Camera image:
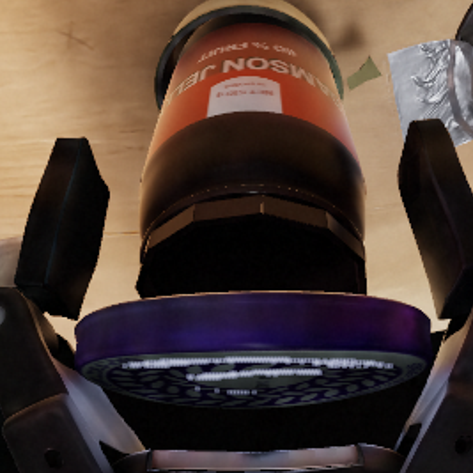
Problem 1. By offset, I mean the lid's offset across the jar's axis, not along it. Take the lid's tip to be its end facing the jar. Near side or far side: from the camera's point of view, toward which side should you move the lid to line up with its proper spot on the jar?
Far side
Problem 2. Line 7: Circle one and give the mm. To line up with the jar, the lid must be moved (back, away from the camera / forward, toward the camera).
Back, away from the camera, 19.0 mm
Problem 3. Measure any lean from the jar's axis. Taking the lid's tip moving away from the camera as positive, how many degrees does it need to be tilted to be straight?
18°
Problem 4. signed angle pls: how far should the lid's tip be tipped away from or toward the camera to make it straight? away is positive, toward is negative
+18°
